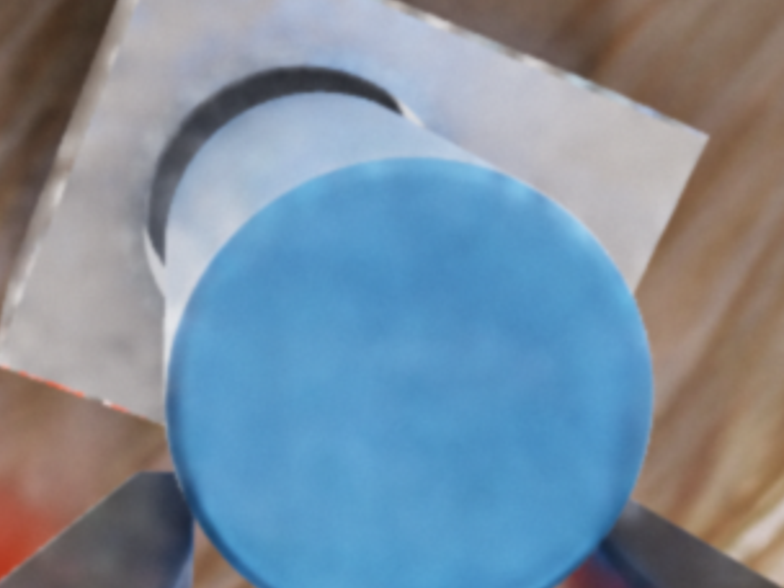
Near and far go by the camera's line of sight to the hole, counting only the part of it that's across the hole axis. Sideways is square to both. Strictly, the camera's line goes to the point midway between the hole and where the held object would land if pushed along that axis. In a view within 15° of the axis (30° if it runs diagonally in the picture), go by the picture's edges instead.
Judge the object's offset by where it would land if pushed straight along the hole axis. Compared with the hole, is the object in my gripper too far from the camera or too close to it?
It's too far from the camera.

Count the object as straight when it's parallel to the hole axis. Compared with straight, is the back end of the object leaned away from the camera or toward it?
Toward the camera

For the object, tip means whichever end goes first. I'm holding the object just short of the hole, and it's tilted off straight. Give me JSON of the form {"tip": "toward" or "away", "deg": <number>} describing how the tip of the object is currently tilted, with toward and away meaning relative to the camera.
{"tip": "away", "deg": 5}

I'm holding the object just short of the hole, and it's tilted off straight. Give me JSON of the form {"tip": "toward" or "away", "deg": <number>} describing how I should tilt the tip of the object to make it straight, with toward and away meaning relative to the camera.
{"tip": "toward", "deg": 5}
